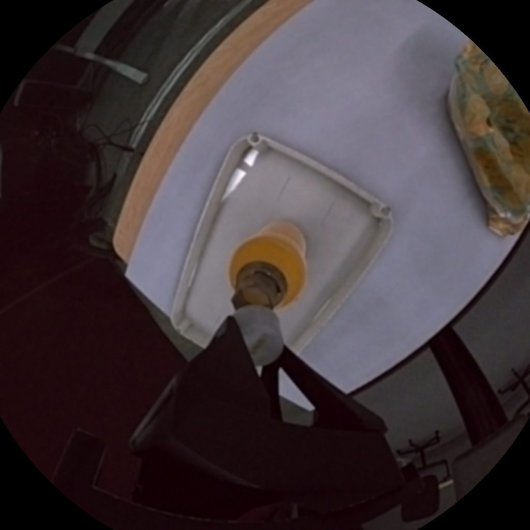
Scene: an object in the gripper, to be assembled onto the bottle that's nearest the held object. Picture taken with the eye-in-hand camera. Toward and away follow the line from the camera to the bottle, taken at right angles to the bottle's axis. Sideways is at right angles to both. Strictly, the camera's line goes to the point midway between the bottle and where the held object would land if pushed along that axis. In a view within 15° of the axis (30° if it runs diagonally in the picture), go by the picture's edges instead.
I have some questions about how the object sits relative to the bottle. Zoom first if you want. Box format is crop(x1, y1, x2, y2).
crop(200, 260, 330, 390)
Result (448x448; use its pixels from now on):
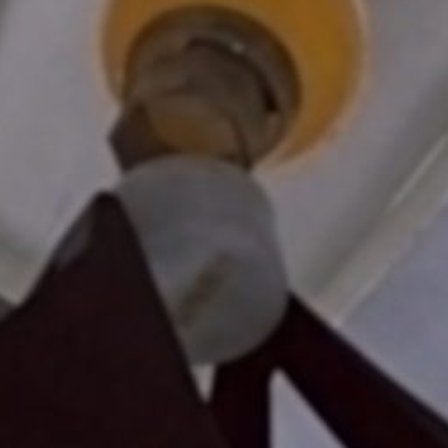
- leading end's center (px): (186, 230)
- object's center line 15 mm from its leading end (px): (190, 287)
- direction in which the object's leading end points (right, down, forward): [-0.08, -0.34, 0.94]
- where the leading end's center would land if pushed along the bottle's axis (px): (193, 214)
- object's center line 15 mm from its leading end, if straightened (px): (162, 288)
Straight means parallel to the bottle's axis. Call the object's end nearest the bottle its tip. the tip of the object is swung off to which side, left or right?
left
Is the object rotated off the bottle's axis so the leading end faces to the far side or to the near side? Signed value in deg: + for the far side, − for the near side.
8
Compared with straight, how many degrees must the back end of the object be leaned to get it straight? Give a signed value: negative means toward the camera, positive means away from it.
+8°
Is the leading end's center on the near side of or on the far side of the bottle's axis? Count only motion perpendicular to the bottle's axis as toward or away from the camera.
far side
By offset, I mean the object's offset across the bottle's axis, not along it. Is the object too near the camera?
No
